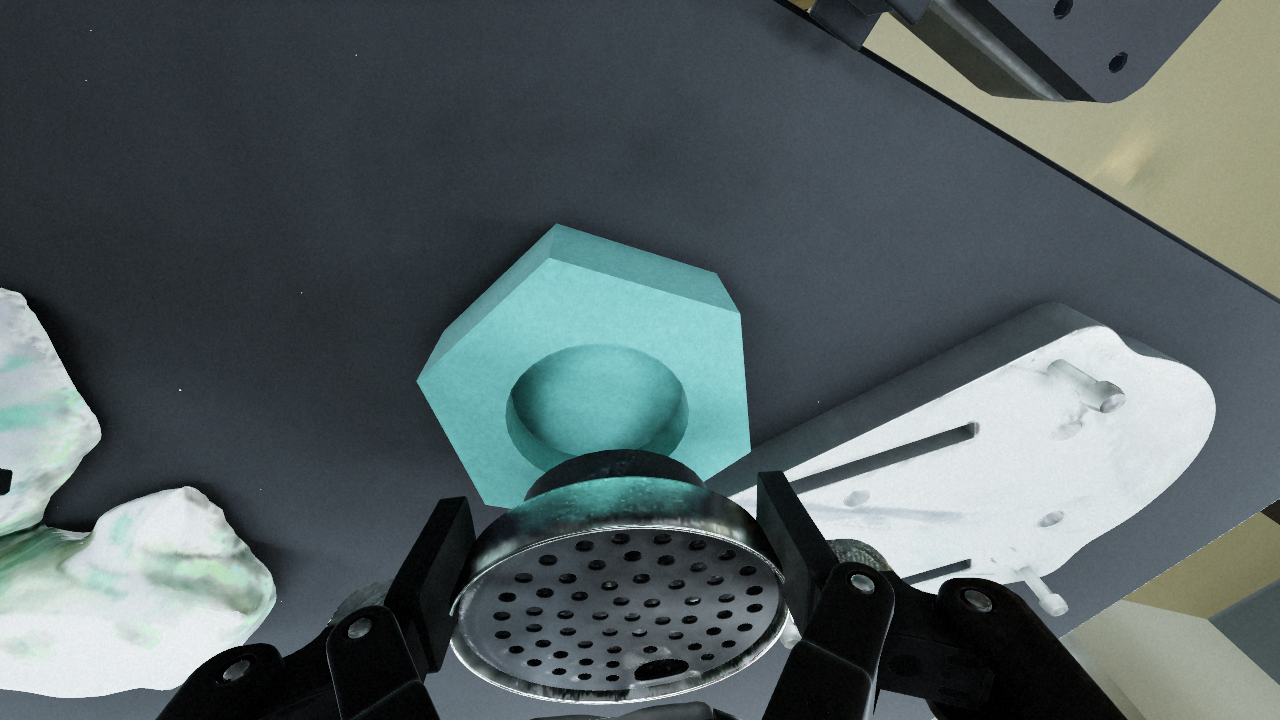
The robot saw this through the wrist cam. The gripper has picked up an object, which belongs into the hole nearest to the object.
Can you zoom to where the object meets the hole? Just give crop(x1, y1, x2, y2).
crop(420, 220, 920, 720)
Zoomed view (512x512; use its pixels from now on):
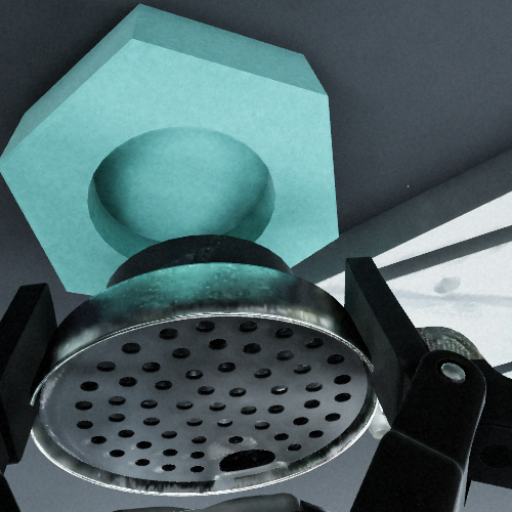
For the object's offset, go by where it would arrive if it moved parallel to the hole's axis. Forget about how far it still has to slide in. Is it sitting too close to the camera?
No
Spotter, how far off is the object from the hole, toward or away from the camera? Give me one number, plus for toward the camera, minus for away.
-14.4 mm
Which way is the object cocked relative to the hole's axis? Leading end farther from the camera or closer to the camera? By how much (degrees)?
1° closer
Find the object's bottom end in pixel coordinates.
[202, 302]
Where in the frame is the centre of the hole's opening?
[183, 205]
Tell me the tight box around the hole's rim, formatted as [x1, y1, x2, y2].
[87, 127, 275, 269]
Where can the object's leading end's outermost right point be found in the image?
[297, 296]
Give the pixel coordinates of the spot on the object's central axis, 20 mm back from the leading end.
[205, 361]
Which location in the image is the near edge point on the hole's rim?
[179, 124]
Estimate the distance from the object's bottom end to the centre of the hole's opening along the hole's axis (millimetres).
31.7
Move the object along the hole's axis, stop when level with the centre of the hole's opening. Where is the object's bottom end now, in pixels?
[198, 234]
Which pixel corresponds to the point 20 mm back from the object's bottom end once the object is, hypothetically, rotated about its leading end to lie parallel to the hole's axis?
[205, 360]
